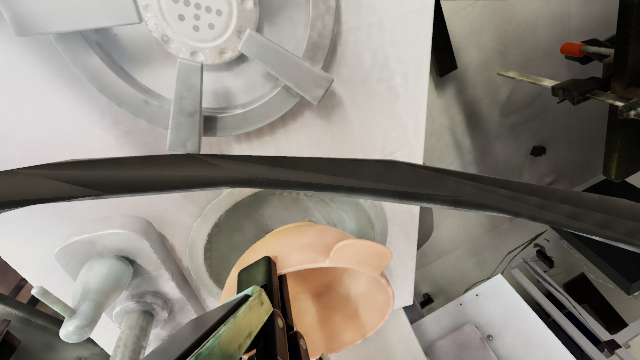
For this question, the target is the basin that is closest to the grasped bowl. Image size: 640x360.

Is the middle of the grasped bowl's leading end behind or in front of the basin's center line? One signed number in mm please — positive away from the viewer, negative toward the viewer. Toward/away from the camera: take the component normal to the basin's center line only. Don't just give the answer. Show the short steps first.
Leading end at [299, 254], basin at [294, 253]
Gap along the axis ≈ 6.6 mm
Pushed straight in, it lands at [298, 248]
Its miss has a component of 4.2 px toward the viewer
Scale that way ≈ 0.84 px/mm
Offset = 4.2 / 0.84 = 5.0 mm
Answer: -5.0

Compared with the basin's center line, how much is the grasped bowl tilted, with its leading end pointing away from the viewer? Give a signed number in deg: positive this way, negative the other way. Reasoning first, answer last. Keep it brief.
Leading end at [299, 254]
50 mm back along its center line: [309, 312]
If it were straight, that would be at [310, 309]
The difference has a component of 3.3 px away from the viewer
At about 0.87 px/mm, that's 3.3 / 0.87 = 3.8 mm
Its back end leans asin(3.8 / 50) = 4° that way, so its leading end points toward the viewer
Answer: -4
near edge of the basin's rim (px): [281, 184]
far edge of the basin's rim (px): [304, 303]
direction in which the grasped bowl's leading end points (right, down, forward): [-0.18, -0.60, 0.78]
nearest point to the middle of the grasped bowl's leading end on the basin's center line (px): [295, 259]
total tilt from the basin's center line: 5°
